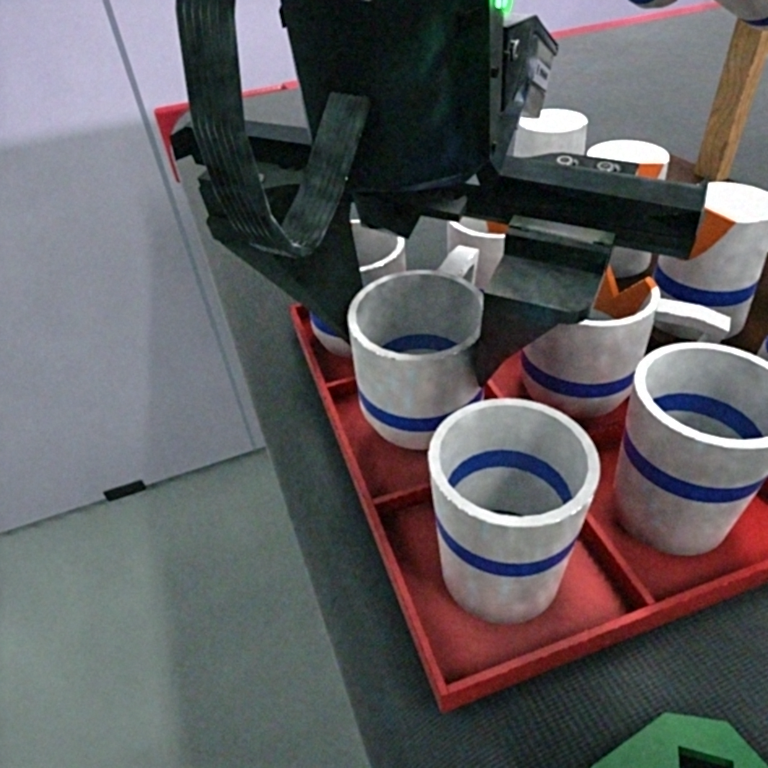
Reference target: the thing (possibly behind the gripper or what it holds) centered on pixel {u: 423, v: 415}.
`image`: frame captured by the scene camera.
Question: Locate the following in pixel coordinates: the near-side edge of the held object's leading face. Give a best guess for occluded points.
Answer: (423, 450)
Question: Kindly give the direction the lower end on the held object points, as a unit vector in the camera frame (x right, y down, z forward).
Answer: [0.07, 0.69, 0.72]
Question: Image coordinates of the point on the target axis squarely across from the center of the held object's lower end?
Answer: (422, 406)
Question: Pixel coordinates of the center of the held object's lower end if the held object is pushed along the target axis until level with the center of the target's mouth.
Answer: (421, 416)
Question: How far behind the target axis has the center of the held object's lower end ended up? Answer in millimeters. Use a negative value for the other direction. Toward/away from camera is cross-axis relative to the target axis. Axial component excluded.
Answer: -1.0
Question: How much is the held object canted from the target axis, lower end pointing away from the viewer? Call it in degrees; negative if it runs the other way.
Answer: +4
